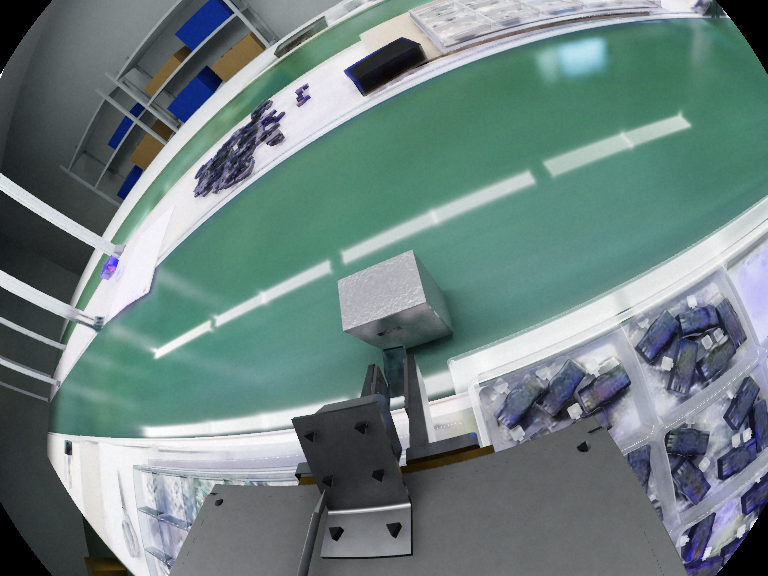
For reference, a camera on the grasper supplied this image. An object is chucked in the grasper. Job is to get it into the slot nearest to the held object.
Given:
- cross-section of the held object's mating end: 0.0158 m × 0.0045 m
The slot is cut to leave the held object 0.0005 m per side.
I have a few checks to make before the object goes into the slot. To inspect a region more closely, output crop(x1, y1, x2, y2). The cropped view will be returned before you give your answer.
crop(320, 310, 440, 430)
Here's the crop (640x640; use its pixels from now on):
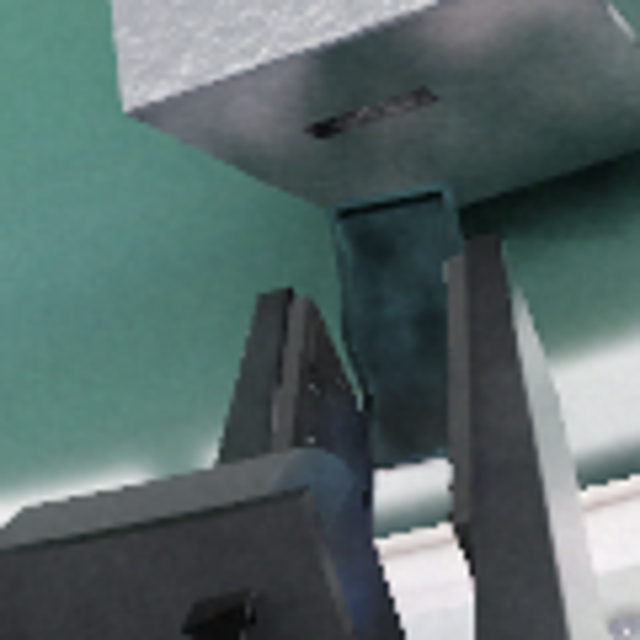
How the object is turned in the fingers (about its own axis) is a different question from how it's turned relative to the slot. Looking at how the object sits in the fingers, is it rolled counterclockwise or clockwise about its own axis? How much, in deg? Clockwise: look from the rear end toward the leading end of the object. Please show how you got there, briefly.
Across its leading end, its midline runs from (326, 209) to (450, 185)
Square in the fingers, that would run from (329, 213) to (448, 181)
So it's rolled about 13° clockwise
So: 13° clockwise
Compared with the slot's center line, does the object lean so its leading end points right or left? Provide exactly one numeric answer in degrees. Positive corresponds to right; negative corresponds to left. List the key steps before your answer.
Leading end at (388, 197)
30 mm back along its center line: (436, 437)
If it were straight, that would be at (433, 438)
The difference has a component of 2.8 px right
At about 8.74 px/mm, that's 2.8 / 8.74 = 0.3 mm
Its rear end leans asin(0.3 / 30) = 1° that way, so its leading end points left
So: -1
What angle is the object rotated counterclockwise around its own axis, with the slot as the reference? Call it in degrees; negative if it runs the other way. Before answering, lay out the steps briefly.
Across its leading end, its midline runs from (326, 209) to (450, 185)
Matched to the slot, that would run from (333, 215) to (445, 178)
So it's rolled about 22° clockwise
So: -22
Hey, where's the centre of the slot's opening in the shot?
(370, 114)
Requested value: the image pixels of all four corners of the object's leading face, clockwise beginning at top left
(325, 203), (450, 179), (450, 191), (328, 215)
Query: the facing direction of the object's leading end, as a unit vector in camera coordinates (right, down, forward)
[-0.17, -0.85, 0.50]
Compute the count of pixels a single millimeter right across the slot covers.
8.2
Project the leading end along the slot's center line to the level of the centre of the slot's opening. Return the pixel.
(373, 118)
